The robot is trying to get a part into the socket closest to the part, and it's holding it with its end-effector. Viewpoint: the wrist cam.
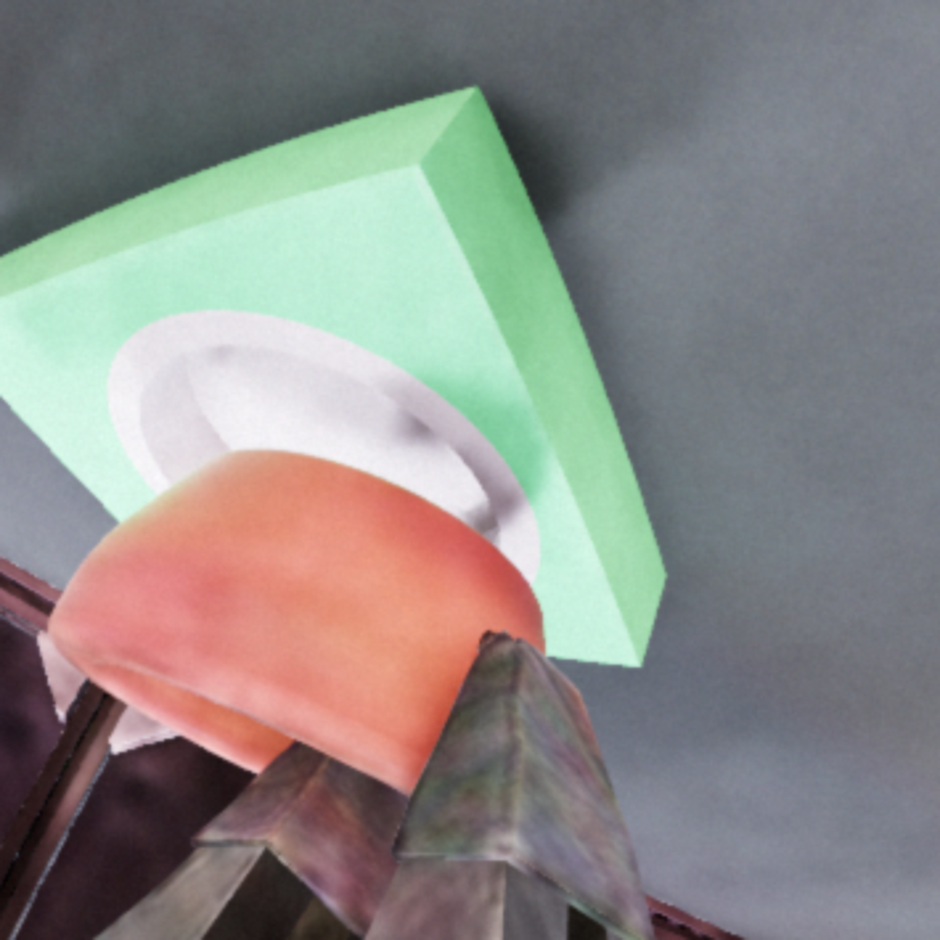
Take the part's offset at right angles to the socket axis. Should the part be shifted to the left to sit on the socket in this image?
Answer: Yes
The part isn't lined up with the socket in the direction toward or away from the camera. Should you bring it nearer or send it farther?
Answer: Farther
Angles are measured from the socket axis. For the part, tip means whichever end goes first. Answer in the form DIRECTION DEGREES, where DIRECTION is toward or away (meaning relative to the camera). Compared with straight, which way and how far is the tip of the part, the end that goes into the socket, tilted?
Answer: toward 7.1
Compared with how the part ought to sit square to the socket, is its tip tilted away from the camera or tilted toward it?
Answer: Toward it
